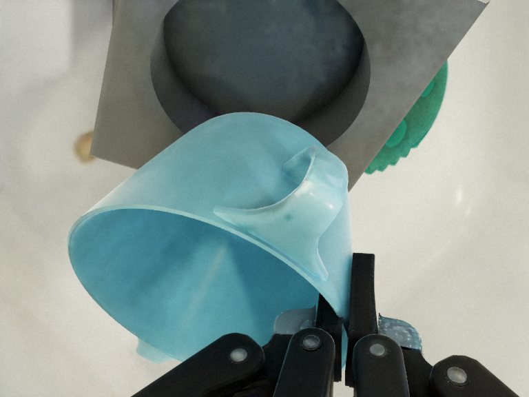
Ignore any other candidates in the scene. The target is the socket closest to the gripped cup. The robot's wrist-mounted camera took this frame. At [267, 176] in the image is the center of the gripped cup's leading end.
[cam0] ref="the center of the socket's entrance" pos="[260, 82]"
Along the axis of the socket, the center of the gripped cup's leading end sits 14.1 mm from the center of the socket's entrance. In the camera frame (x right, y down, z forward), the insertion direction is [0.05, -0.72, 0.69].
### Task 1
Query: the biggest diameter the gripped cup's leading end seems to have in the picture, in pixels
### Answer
160 px
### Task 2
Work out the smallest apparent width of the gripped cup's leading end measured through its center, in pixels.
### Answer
109 px
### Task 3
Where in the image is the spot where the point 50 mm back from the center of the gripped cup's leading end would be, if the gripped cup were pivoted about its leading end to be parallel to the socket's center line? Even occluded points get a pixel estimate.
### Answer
[261, 279]
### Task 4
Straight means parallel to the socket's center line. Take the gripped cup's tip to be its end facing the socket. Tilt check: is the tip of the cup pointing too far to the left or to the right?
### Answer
right
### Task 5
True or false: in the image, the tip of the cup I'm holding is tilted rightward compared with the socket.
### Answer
True
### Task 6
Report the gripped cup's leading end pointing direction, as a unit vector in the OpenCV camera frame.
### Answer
[0.33, -0.70, 0.64]
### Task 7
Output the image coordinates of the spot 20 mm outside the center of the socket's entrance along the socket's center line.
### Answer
[257, 115]
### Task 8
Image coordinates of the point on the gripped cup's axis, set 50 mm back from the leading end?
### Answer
[219, 274]
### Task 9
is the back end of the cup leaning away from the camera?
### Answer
yes
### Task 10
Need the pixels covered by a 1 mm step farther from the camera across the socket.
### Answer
2.3
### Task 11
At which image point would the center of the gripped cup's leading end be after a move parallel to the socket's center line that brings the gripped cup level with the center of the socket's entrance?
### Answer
[269, 153]
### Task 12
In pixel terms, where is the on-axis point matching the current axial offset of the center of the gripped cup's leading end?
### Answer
[258, 104]
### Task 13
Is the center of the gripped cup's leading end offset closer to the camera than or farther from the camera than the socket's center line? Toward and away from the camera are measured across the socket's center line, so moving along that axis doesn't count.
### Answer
farther
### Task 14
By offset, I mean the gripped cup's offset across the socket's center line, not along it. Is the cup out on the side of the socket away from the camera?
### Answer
Yes
